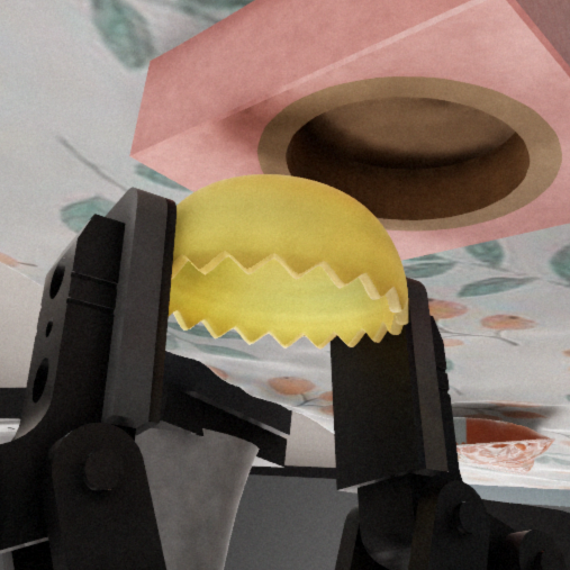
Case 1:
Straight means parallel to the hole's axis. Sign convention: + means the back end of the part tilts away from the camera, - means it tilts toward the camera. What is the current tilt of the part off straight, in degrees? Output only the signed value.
+3
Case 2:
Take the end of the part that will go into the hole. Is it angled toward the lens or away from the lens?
Toward the lens
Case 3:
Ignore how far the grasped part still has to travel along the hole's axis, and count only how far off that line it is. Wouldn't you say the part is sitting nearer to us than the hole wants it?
Yes
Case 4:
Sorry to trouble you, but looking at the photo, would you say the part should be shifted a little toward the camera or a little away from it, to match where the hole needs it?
away
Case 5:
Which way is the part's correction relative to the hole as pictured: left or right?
Right
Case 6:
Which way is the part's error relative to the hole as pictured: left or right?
Left
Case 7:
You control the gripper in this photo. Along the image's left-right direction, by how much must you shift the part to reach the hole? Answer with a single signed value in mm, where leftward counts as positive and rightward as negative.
-22.4 mm
